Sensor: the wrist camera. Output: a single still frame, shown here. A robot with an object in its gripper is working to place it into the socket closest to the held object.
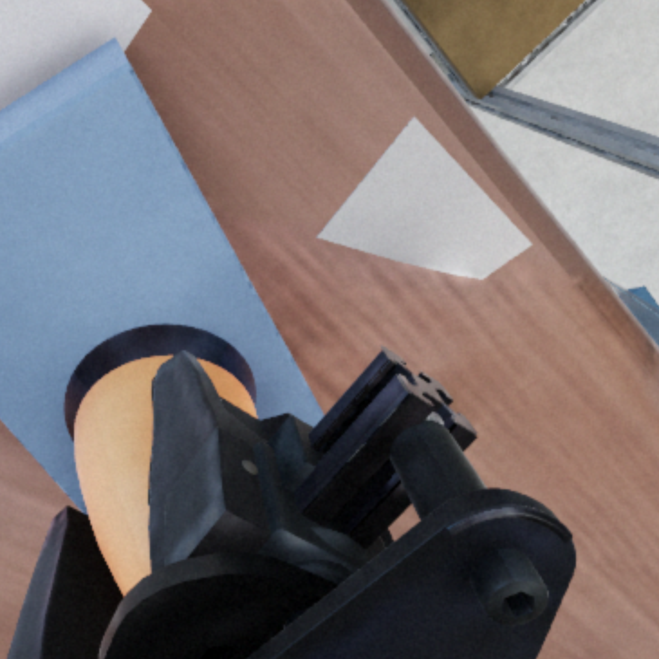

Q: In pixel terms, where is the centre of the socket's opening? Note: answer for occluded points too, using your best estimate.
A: (161, 408)
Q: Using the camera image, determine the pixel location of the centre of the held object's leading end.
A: (165, 428)
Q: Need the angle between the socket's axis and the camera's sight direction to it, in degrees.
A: 35°
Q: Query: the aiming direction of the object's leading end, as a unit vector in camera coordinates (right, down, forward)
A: [-0.10, -0.51, 0.86]
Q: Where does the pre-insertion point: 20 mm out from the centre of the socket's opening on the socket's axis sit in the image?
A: (174, 471)
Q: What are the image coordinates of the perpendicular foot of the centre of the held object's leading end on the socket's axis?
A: (162, 413)
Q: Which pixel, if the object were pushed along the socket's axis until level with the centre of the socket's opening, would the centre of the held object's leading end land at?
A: (164, 422)
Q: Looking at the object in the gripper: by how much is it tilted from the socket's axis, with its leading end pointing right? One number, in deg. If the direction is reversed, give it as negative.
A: 1
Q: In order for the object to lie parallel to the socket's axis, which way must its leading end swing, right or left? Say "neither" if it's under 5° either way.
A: neither
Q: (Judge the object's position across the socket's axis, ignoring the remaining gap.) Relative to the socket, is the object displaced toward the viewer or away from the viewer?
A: Away from the viewer
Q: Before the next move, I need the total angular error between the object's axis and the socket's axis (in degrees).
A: 1°
